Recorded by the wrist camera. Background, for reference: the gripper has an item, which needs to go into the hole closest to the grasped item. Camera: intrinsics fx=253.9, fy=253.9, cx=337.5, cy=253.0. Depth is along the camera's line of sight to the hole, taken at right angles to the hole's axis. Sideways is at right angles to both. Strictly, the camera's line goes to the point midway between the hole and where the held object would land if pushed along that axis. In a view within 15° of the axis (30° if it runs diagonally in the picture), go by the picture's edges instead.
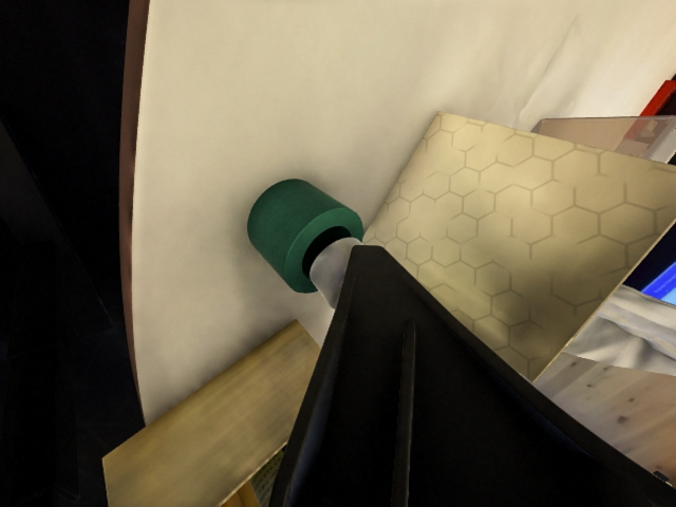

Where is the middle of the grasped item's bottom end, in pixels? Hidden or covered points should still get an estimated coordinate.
(336, 261)
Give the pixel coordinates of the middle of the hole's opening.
(328, 254)
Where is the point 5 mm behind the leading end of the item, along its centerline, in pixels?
(342, 268)
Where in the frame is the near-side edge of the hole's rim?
(312, 240)
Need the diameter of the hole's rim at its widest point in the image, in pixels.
63 px
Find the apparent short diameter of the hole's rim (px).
37 px
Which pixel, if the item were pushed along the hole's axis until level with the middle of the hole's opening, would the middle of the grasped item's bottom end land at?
(329, 256)
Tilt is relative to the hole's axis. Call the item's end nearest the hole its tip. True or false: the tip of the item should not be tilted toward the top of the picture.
True
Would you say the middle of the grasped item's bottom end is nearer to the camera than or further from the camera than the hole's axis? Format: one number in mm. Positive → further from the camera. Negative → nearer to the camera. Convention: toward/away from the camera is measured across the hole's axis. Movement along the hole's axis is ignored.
2
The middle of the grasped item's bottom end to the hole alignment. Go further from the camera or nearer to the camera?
nearer
